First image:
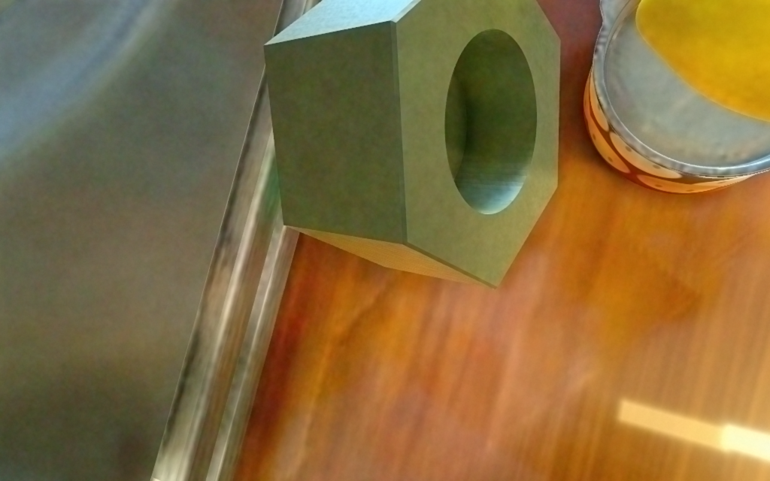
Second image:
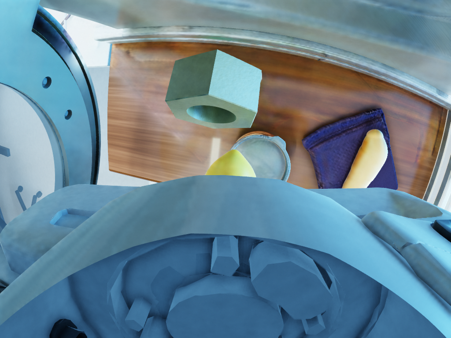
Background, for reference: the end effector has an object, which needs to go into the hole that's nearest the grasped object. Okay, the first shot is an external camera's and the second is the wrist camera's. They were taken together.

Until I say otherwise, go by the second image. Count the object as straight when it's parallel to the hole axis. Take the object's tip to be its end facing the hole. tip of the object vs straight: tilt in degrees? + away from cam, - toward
-2°
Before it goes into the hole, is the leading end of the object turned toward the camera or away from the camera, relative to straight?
toward
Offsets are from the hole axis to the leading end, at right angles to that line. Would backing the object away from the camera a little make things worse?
No
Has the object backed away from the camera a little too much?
No
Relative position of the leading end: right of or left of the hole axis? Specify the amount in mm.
right, 21 mm
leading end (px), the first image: (636, 17)
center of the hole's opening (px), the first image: (496, 124)
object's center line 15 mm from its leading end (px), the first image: (731, 5)
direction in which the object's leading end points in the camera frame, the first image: [-0.77, -0.13, 0.62]
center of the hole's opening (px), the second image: (211, 115)
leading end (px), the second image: (234, 149)
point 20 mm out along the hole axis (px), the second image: (207, 140)
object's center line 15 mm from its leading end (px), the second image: (232, 169)
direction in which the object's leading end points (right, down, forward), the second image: [0.13, -0.99, 0.07]
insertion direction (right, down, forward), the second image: [0.14, -0.98, 0.10]
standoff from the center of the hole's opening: 24 mm
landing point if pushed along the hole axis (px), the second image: (239, 118)
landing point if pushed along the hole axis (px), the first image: (519, 34)
